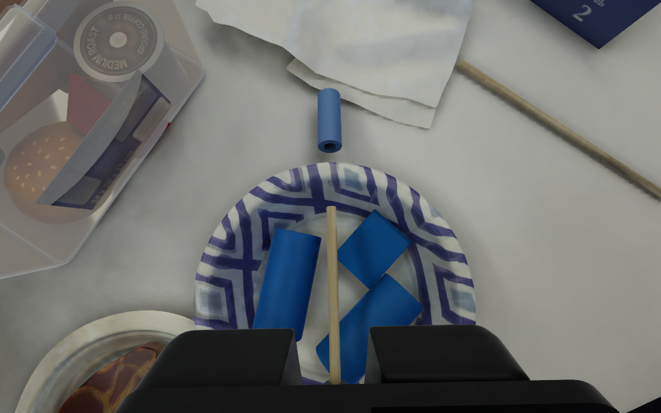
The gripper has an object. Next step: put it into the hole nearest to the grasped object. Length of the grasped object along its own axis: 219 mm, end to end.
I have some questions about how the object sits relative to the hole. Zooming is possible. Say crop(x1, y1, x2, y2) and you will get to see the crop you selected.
crop(250, 110, 390, 250)
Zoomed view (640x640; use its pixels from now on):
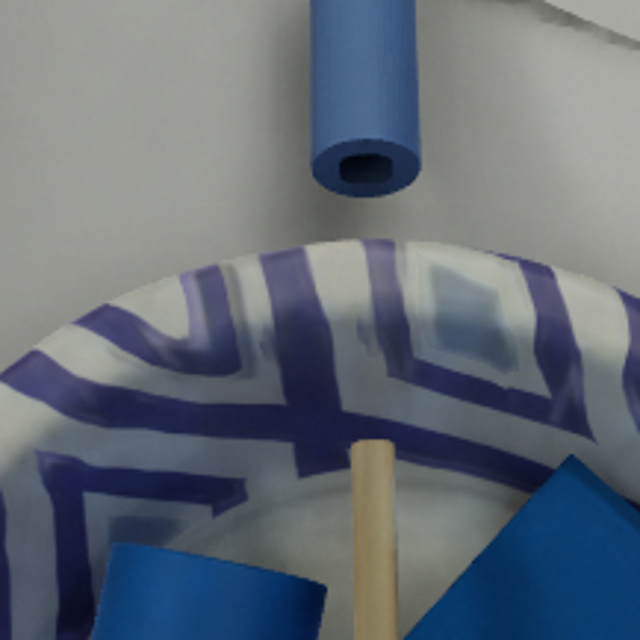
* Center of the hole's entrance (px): (366, 169)
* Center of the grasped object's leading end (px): (372, 445)
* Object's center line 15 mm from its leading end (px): (375, 566)
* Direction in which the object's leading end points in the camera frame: [-0.02, -0.95, 0.32]
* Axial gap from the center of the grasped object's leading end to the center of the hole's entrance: 40.9 mm
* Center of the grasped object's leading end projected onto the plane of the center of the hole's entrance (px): (366, 155)
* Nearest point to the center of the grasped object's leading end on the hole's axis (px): (372, 455)
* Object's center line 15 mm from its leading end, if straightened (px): (375, 565)
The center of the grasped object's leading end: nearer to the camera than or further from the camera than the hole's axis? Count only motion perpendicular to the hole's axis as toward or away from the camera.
Nearer
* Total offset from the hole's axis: 3.3 mm
